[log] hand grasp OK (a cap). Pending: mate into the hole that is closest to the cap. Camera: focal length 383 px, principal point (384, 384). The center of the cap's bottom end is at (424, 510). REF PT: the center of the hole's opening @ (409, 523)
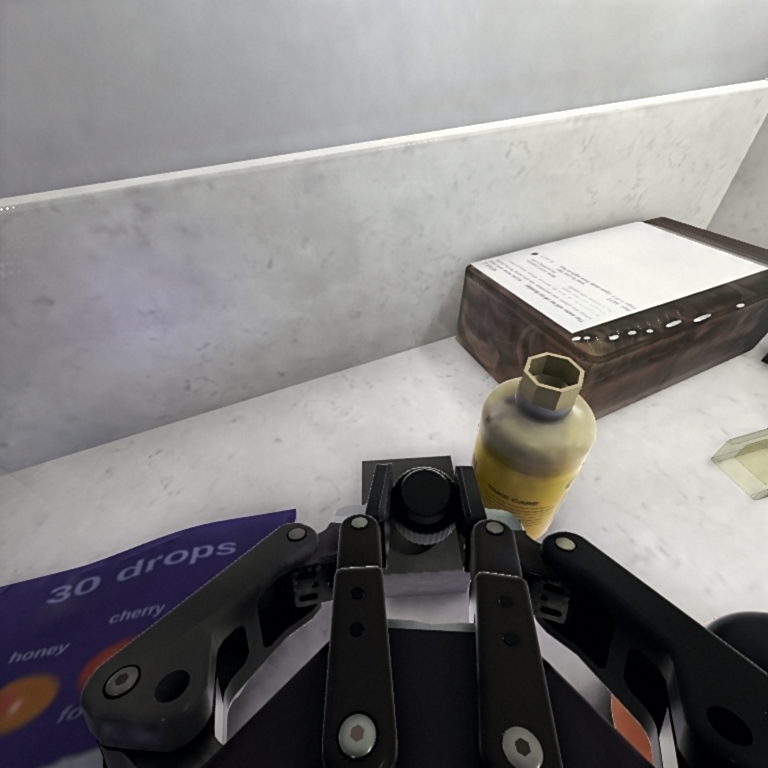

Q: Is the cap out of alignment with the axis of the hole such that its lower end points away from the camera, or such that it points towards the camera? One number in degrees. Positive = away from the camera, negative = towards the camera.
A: 8
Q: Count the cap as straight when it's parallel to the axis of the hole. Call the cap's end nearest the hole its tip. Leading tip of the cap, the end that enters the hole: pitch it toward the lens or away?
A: Toward the lens
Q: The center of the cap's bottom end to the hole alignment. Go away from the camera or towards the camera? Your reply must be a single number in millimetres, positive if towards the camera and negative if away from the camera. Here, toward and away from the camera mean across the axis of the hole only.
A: -6.9
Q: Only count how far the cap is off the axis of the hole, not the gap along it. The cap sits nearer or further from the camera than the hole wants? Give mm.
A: Nearer, 6.9 mm.
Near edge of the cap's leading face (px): (424, 545)
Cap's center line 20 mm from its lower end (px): (425, 491)
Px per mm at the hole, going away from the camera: 2.0
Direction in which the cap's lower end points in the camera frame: [0.07, 0.61, 0.79]
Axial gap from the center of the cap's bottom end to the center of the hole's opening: 26.2 mm
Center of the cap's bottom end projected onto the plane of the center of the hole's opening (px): (423, 538)
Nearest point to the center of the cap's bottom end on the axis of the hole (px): (409, 494)
